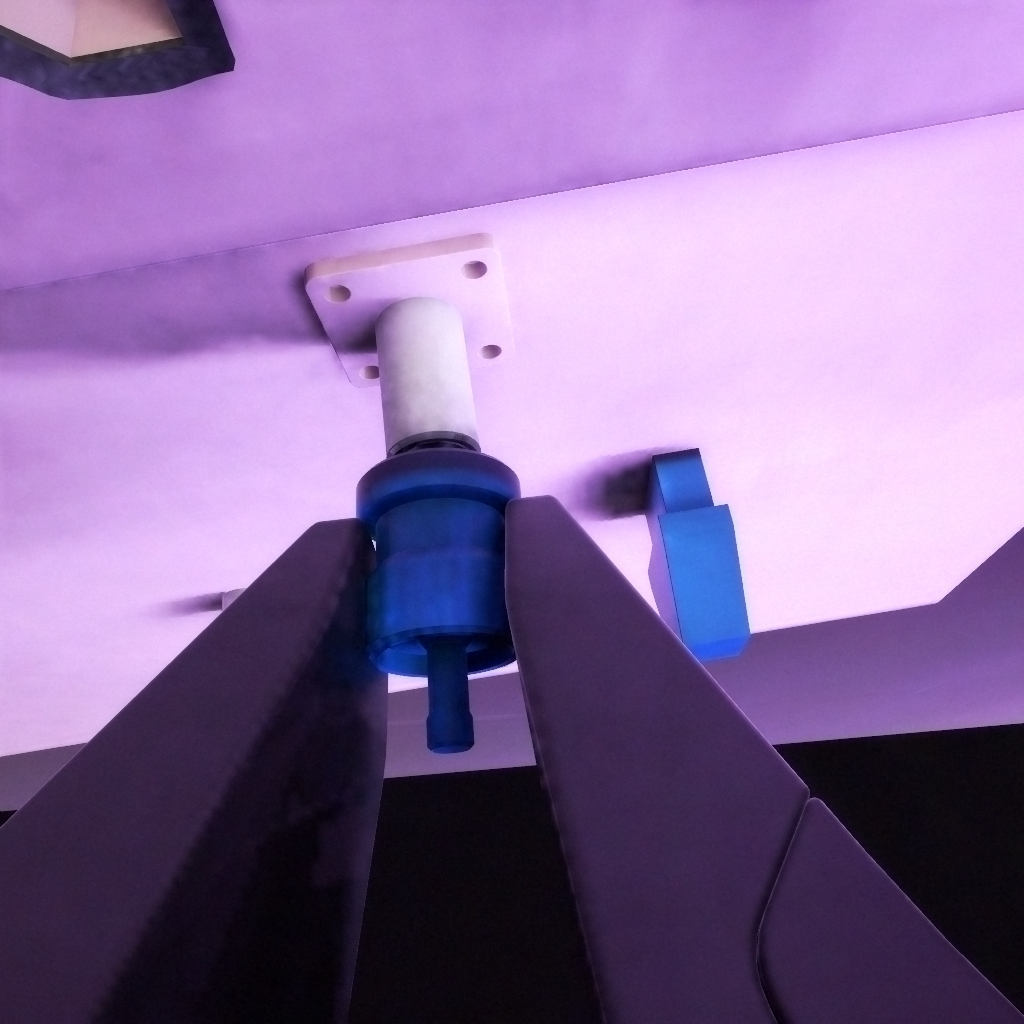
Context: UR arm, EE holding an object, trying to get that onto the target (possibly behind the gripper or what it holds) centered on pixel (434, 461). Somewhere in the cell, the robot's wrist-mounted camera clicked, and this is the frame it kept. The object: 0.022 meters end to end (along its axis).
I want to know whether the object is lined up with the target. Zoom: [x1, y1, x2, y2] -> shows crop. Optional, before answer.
[210, 180, 810, 780]
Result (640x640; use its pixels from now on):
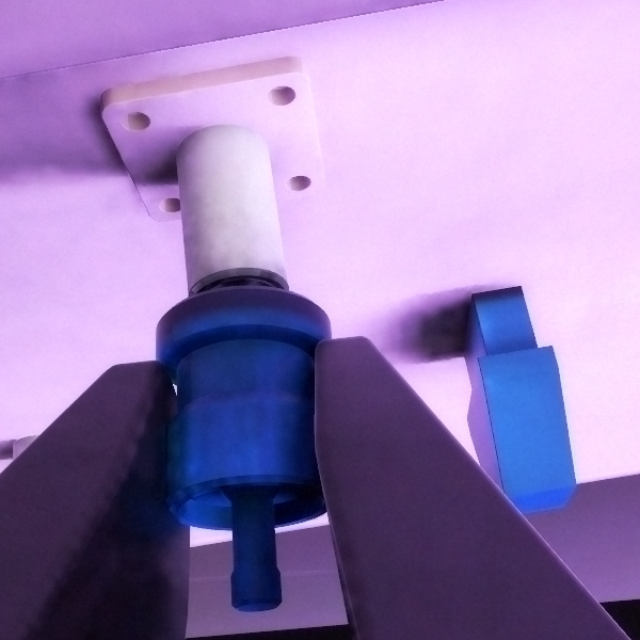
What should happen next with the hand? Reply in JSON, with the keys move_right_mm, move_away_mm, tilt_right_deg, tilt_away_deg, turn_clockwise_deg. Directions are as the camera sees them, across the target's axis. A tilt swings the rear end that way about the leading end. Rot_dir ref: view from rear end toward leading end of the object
{"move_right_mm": -0.1, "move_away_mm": 1.8, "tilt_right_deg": 3, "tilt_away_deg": 0, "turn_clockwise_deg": 0}
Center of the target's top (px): (239, 300)
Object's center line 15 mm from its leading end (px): (252, 510)
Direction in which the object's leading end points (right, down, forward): [-0.08, -0.90, 0.44]
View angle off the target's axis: 61°
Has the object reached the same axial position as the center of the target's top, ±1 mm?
No
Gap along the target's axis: 3.5 mm
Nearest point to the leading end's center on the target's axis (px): (243, 337)
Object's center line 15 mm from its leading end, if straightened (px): (265, 510)
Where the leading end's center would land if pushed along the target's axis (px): (239, 289)
